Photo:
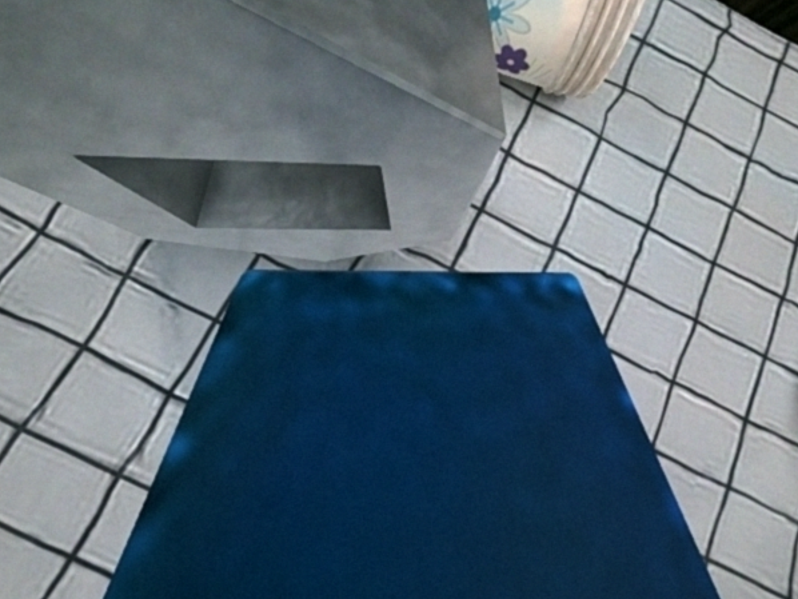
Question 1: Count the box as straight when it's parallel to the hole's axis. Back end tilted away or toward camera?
toward
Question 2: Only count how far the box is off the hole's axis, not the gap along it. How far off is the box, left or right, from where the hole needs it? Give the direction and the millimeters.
32 mm right
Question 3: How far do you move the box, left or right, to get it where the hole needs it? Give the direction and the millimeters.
32 mm left
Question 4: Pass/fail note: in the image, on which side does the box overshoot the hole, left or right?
Right
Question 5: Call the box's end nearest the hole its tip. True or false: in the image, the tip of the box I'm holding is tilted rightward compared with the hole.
True
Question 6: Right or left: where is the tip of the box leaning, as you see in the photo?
right
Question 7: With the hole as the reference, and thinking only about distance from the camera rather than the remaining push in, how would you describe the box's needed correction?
Further from the camera
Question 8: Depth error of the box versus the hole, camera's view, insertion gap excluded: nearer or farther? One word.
nearer
